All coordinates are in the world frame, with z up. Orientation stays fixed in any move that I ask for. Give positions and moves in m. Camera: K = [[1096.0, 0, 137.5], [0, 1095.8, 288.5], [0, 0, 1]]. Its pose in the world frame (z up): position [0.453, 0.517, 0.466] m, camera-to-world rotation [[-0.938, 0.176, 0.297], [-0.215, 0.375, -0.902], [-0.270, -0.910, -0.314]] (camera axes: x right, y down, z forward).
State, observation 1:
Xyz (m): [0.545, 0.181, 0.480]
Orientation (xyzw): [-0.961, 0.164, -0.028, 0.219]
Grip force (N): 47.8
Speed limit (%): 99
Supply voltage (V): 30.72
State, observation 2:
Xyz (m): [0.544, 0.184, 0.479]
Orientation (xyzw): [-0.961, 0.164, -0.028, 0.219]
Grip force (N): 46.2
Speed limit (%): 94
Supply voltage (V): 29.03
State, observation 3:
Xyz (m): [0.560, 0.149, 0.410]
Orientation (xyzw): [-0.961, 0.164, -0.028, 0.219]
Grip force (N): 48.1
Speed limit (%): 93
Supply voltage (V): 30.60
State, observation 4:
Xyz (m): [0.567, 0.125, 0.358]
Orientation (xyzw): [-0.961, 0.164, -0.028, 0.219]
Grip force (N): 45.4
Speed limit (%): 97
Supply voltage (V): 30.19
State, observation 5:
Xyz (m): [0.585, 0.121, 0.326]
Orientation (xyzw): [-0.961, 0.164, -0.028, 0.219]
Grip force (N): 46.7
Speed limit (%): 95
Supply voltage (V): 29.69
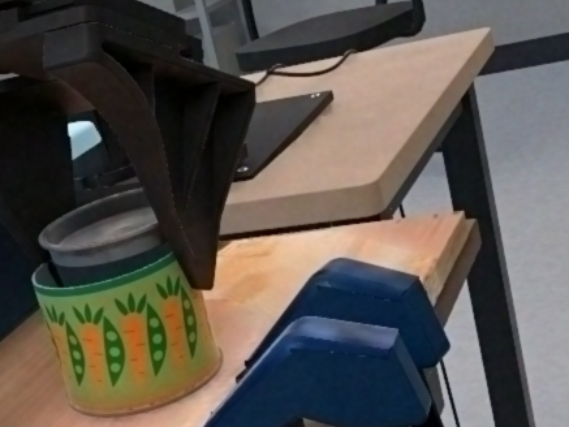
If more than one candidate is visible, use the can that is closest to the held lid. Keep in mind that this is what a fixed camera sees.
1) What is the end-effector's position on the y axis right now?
0.121 m
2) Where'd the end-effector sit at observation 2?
[0.544, 0.184, 0.479]
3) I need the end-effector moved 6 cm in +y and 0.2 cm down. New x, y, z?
[0.585, 0.181, 0.324]
